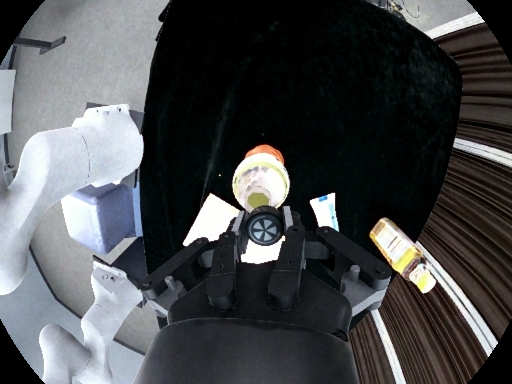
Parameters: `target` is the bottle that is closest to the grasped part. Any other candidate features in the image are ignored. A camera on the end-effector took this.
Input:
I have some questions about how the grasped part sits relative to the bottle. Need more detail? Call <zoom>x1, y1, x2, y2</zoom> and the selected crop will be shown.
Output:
<zoom>210, 180, 310, 280</zoom>
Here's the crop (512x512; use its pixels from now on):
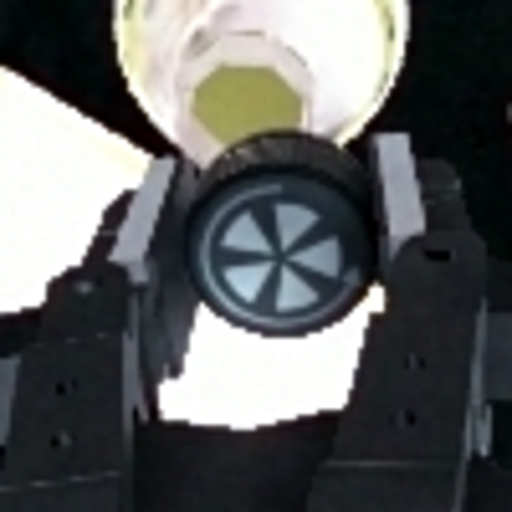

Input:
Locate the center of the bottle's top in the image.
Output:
(244,122)

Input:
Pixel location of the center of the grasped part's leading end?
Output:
(284,215)

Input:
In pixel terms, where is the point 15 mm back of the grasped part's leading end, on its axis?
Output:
(281,255)

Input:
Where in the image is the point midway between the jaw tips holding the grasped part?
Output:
(284,212)

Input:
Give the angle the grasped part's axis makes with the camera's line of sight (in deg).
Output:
24°

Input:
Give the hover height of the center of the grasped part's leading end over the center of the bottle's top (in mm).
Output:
11 mm

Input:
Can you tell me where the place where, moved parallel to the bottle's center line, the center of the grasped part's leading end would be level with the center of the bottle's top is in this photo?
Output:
(286,186)

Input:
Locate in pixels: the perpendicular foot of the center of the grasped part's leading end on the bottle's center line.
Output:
(240,149)

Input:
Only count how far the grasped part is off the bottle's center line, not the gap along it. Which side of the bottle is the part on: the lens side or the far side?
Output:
the far side

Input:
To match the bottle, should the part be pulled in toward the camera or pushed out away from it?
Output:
Pulled in

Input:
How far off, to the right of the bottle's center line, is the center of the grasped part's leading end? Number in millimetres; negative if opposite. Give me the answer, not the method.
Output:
9

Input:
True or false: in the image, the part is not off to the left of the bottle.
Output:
True

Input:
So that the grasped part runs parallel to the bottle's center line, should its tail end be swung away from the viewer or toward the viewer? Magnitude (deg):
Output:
Away, 4°
